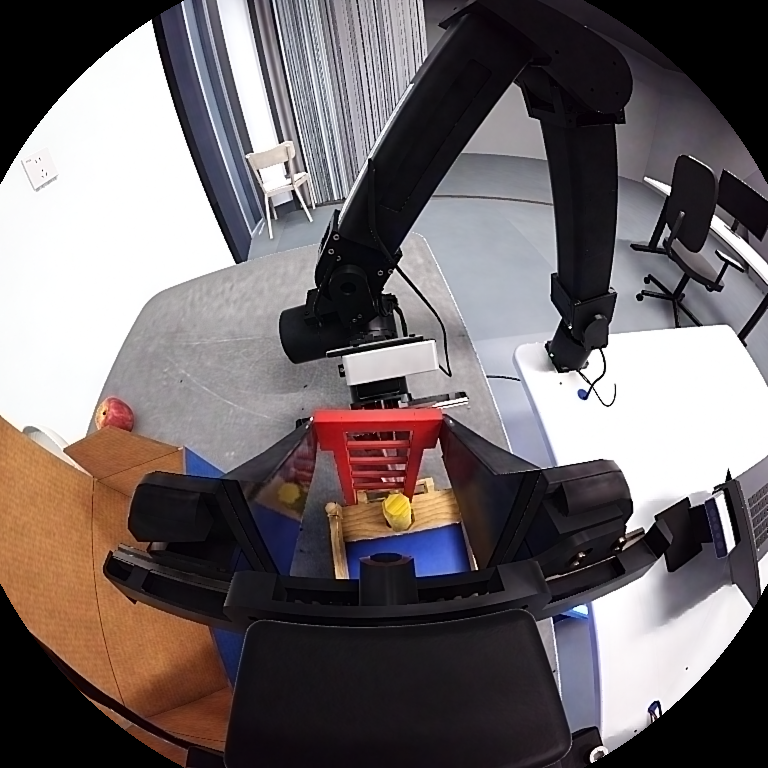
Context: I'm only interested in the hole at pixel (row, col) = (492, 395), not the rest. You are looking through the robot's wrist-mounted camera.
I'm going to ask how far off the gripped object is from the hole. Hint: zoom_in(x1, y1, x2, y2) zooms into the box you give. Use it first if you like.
zoom_in(260, 350, 460, 550)
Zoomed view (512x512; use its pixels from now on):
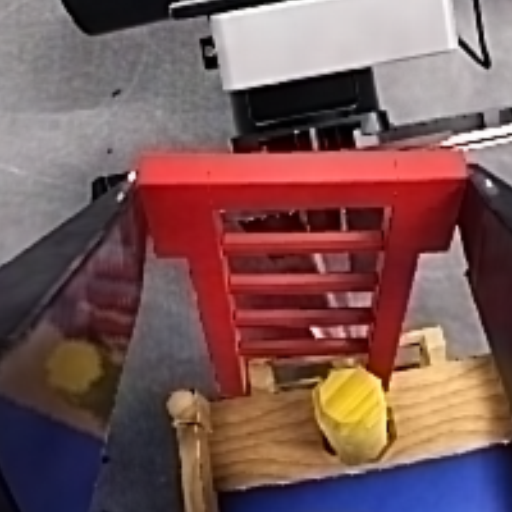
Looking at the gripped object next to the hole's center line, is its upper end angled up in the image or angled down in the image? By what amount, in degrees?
Up, 10.5 degrees
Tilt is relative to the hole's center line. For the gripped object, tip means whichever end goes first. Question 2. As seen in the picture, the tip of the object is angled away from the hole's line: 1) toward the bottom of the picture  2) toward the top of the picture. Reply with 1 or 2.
1
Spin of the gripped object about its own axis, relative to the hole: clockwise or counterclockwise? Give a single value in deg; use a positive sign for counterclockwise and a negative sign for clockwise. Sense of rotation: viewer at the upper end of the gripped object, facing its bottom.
-6.2
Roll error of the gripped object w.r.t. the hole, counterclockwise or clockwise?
Clockwise
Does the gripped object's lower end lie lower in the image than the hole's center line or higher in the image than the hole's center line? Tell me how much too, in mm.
Lower, 12.2 mm
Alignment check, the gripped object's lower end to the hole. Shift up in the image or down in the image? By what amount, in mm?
Up, 12.2 mm
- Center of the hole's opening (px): (347, 365)
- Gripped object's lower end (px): (303, 390)
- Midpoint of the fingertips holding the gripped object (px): (303, 201)
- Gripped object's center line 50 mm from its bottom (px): (303, 307)
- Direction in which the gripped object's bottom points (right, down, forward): [-0.01, 0.71, 0.71]
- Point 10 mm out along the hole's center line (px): (345, 357)
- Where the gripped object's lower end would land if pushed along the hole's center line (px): (310, 403)
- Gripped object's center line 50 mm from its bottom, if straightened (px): (279, 345)
